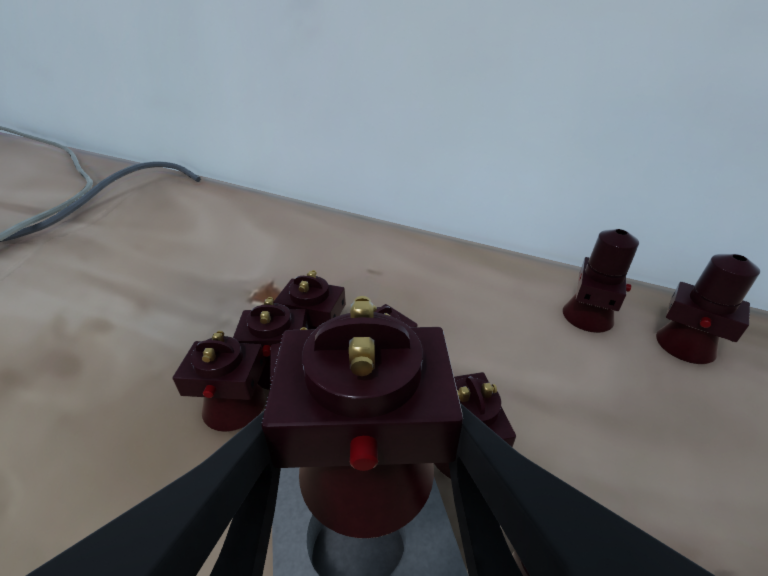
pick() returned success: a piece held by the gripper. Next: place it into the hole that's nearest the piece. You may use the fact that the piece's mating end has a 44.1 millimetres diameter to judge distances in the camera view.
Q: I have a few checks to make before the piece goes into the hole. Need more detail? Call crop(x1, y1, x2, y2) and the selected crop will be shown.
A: crop(190, 146, 620, 576)
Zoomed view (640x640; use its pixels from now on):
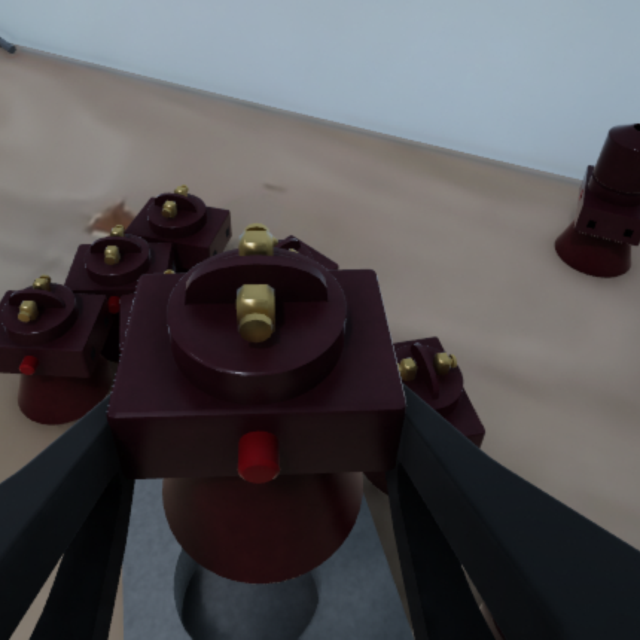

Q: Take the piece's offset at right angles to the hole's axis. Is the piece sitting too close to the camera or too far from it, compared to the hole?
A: Too close

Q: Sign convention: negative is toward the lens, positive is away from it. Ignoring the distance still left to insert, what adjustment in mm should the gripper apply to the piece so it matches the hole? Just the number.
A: 10.4

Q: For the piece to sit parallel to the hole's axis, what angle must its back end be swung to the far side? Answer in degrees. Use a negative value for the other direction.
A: -1
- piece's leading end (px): (263, 477)
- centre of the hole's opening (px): (248, 574)
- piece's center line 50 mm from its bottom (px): (257, 320)
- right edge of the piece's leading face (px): (360, 467)
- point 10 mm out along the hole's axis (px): (246, 560)
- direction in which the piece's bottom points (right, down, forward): [-0.01, 0.81, 0.59]
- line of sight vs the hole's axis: 22 degrees
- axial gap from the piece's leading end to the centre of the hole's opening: 73.4 mm
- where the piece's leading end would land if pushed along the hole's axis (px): (269, 610)
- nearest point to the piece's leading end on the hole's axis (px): (235, 438)
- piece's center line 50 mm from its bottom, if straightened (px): (256, 323)
